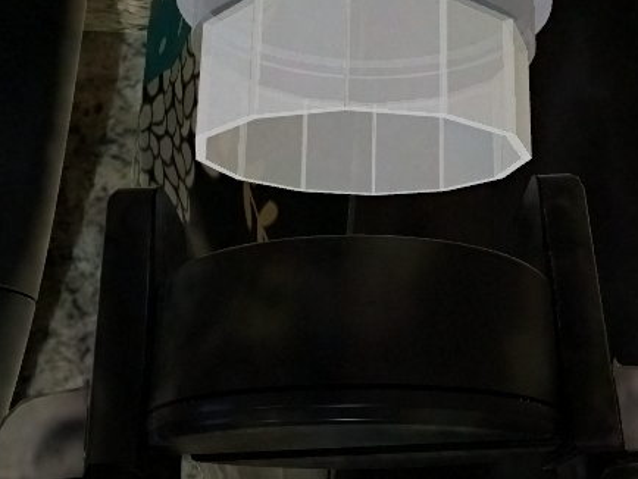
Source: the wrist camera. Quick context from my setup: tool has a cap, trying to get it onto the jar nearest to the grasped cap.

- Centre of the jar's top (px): (362, 159)
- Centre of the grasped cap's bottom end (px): (356, 296)
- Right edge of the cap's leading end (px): (547, 296)
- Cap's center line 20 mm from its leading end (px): (356, 447)
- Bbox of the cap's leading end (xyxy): [159, 232, 549, 339]
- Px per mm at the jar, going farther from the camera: 1.8
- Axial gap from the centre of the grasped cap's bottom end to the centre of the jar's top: 19 mm
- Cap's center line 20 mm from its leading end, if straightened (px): (353, 448)
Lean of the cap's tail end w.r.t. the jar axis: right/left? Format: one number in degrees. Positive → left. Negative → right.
-0.9
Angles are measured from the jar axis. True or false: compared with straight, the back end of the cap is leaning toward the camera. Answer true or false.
true
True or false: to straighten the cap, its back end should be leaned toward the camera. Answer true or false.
false
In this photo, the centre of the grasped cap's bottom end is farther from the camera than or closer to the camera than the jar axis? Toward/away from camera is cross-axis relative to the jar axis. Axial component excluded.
Farther
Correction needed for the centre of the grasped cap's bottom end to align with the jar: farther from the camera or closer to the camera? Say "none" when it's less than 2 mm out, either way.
Closer
